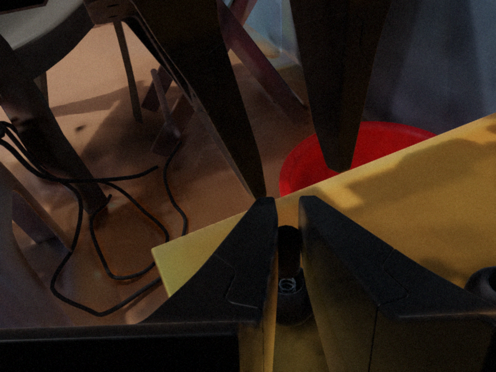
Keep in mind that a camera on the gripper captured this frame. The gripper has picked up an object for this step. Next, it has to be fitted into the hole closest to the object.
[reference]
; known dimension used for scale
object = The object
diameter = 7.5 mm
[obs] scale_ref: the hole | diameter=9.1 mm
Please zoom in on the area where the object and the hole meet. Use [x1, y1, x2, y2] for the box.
[220, 200, 330, 310]
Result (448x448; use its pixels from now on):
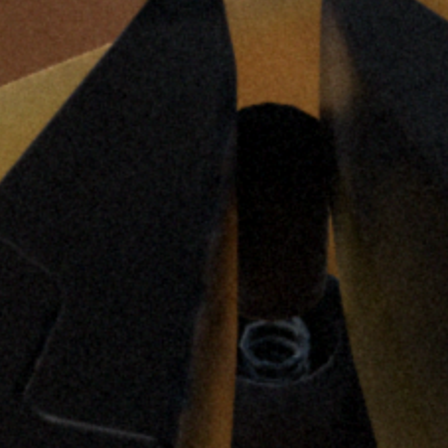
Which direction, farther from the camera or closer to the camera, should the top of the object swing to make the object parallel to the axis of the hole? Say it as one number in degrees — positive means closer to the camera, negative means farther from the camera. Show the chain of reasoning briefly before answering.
If it were straight, the object would be seen about 37° from end-on
It's seen about 47° from end-on
Its top leans 47 - 37 = 10° farther from the camera, so its leading end points closer to the camera
Answer: 10
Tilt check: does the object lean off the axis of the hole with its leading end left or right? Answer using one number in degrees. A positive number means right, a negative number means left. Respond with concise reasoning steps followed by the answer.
Leading end at (269, 284)
10 mm back along its center line: (271, 168)
If it were straight, that would be at (262, 188)
The difference has a component of 9.8 px right
At about 15.72 px/mm, that's 9.8 / 15.72 = 0.6 mm
Its top leans asin(0.6 / 10) = 3° that way, so its leading end points left
Answer: -3
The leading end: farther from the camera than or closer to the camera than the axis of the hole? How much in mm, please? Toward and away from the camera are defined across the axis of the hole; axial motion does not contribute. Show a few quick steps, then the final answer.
Leading end at (269, 284), hole at (274, 325)
Gap along the axis ≈ 5.2 mm
Pushed straight in, it lands at (272, 330)
Its miss has a component of 4.8 px closer to the camera
Scale that way ≈ 12.05 px/mm
Offset = 4.8 / 12.05 = 0.4 mm
Answer: closer, 0.4 mm
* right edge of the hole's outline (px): (340, 322)
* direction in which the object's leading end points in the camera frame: [0.03, 0.85, 0.52]
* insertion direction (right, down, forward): [0.10, 0.74, 0.67]
